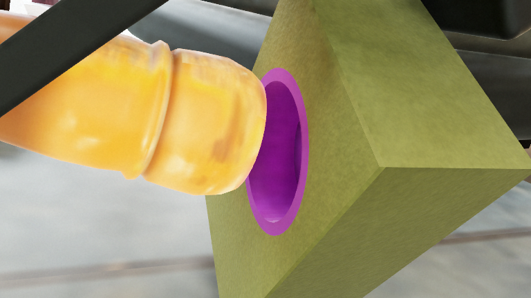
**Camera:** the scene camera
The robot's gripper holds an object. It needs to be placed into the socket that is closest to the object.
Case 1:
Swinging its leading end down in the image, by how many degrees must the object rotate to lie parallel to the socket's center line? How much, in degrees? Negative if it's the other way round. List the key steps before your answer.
Leading end at [244, 135]
30 mm back along its center line: [136, 108]
If it were straight, that would be at [132, 130]
The difference has a component of 22.2 px up in the image
At about 3.94 px/mm, that's 22.2 / 3.94 = 5.6 mm
Its rear end leans asin(5.6 / 30) = 11° that way, so its leading end points down in the image
=> -11

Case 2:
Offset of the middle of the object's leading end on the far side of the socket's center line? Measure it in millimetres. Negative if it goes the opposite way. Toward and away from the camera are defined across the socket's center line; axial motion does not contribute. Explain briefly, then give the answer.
Leading end at [244, 135], socket at [270, 151]
Gap along the axis ≈ 8.6 mm
Pushed straight in, it lands at [272, 136]
Its miss has a component of 1.8 px towards the camera
Scale that way ≈ 1.31 px/mm
Offset = 1.8 / 1.31 = 1.4 mm
=> -1.4

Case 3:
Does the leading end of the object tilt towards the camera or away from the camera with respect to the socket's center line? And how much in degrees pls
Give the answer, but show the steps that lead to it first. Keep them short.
If it were straight, the object would be seen about 71° from end-on
It's seen about 69° from end-on
Its rear end leans 71 - 69 = 2° towards the camera, so its leading end points away from the camera
=> away, 2 degrees

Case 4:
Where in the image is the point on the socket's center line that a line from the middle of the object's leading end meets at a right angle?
[242, 150]
